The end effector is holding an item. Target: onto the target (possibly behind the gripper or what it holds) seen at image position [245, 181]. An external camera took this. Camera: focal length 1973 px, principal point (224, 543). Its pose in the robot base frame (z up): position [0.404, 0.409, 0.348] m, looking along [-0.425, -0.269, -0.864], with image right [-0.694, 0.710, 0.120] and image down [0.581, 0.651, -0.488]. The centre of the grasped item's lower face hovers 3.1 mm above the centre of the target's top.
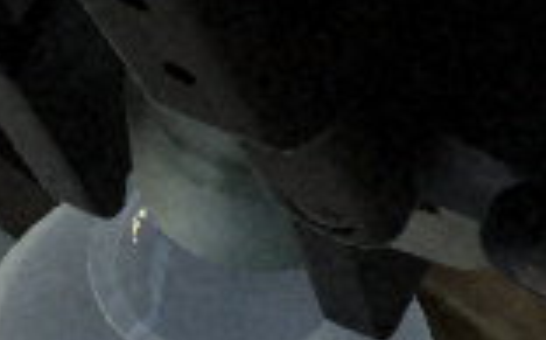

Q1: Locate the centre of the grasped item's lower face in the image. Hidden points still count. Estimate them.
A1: (268, 156)

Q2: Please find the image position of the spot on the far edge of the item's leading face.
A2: (288, 47)

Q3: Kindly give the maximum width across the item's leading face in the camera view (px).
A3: 271 px

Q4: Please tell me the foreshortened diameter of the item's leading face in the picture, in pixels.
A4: 225 px

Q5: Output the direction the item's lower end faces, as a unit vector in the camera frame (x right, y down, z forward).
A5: [0.02, 0.42, 0.91]

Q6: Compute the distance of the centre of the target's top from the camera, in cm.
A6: 20.2 cm

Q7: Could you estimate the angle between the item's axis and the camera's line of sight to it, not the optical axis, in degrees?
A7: 36 degrees

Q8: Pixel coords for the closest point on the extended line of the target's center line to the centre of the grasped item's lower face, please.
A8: (249, 160)

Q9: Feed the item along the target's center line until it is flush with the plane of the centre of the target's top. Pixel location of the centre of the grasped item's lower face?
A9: (264, 176)

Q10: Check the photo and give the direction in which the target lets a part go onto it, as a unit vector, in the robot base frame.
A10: [0.00, 0.00, -1.00]

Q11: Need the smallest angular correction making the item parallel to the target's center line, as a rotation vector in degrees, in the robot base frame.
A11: [-2, -9, 0]

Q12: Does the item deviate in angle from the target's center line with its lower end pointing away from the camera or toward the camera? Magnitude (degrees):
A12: away, 6 degrees

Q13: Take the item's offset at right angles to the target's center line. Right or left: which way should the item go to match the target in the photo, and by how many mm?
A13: Left, 1.7 mm

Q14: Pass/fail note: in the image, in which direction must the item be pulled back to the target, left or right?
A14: Left

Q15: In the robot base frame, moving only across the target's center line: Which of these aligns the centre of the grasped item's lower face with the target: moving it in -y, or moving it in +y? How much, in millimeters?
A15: -y, 0.8 mm

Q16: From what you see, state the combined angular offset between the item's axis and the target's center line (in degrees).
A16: 10 degrees
